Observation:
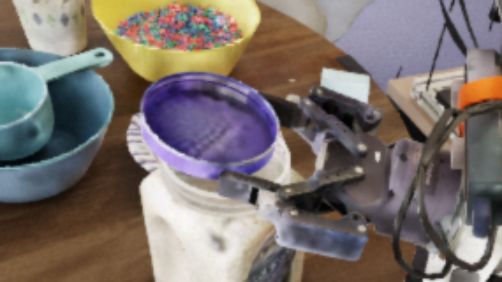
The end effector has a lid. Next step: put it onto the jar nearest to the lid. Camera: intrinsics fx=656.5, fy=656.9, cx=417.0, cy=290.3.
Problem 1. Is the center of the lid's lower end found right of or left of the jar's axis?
left
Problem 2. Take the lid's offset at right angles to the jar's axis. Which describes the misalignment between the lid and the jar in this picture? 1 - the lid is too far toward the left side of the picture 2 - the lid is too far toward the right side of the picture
1
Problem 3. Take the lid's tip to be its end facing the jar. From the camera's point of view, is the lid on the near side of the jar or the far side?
The far side.
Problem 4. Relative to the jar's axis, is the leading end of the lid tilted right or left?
left
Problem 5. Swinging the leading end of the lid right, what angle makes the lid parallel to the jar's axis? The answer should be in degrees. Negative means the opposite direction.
8
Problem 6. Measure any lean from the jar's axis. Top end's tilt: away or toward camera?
toward
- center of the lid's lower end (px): (210, 133)
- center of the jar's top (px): (227, 153)
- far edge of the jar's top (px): (225, 114)
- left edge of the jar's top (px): (160, 151)
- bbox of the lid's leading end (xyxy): [140, 89, 274, 180]
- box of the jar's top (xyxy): [161, 115, 290, 196]
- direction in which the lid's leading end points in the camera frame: [-0.35, 0.56, 0.75]
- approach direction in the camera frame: [-0.21, 0.63, 0.75]
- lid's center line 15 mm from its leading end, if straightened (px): (209, 115)
